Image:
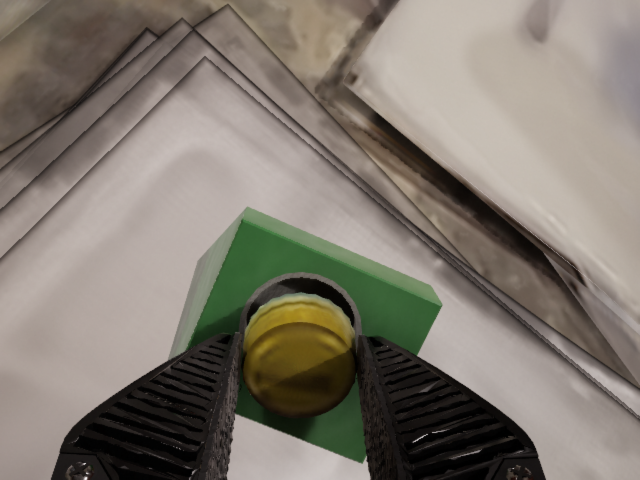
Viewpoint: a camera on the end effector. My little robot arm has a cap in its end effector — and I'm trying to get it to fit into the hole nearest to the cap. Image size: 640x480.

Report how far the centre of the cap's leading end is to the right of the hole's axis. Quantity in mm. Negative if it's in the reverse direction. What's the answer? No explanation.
-0.1
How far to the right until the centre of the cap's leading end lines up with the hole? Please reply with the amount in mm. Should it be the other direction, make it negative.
0.1
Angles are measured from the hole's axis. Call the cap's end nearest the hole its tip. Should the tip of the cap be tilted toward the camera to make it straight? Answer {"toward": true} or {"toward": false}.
{"toward": false}
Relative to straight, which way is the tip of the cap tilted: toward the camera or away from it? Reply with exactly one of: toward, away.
toward
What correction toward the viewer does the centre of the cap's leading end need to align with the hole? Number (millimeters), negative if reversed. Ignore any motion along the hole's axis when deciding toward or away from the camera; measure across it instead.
1.7
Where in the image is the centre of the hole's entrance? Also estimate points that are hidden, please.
(300, 331)
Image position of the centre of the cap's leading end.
(299, 342)
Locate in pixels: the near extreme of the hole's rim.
(300, 277)
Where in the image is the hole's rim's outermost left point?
(243, 331)
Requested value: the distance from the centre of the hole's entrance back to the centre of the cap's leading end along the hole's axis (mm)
3.4 mm
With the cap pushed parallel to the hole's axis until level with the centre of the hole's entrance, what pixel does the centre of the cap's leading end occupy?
(299, 337)
